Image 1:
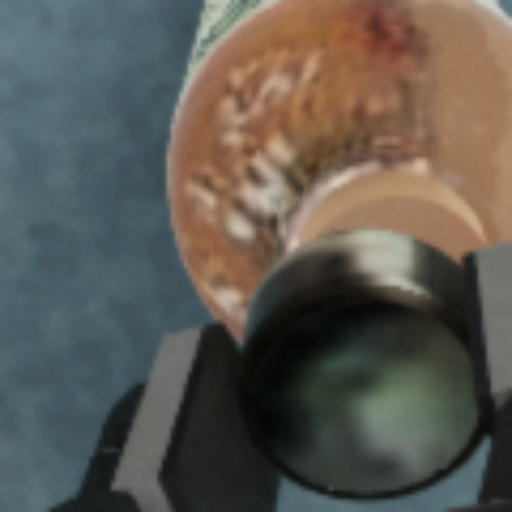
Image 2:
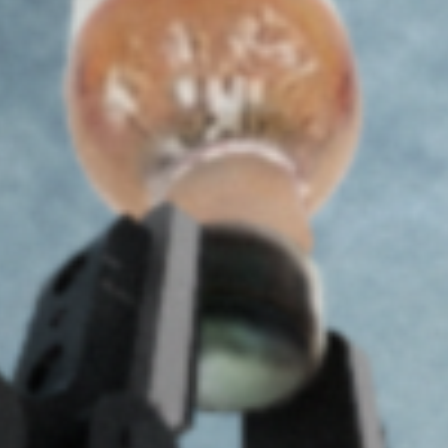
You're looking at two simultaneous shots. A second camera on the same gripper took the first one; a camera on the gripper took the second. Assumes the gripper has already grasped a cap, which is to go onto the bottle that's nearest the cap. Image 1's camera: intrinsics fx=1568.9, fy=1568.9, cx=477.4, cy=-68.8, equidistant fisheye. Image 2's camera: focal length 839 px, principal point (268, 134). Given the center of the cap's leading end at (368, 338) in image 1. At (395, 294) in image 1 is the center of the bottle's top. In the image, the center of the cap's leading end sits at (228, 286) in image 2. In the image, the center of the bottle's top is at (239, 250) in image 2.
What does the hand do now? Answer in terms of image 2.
Tilt the cap's rear end 9 deg to the right, pivoting on its leading end. Shift the cap 2.7 mm to the right and 3.4 mm away from the viewer. Then slide it straight on.

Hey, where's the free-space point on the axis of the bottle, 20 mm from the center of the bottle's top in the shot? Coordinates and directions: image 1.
(408, 354)

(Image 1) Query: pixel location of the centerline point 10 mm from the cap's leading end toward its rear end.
(369, 381)

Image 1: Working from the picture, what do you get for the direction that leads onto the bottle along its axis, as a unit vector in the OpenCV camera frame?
[-0.12, -0.12, 0.99]

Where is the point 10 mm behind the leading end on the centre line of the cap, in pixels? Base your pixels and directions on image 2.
(225, 335)

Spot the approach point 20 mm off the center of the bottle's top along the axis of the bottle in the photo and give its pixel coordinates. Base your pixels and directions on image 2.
(252, 338)

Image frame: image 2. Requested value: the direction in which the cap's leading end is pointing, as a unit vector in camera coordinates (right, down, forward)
[0.01, -0.59, 0.80]

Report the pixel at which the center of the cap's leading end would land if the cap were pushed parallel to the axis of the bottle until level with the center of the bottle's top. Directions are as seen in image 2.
(221, 238)

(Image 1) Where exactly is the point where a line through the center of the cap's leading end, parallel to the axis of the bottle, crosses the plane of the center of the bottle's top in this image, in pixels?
(363, 304)
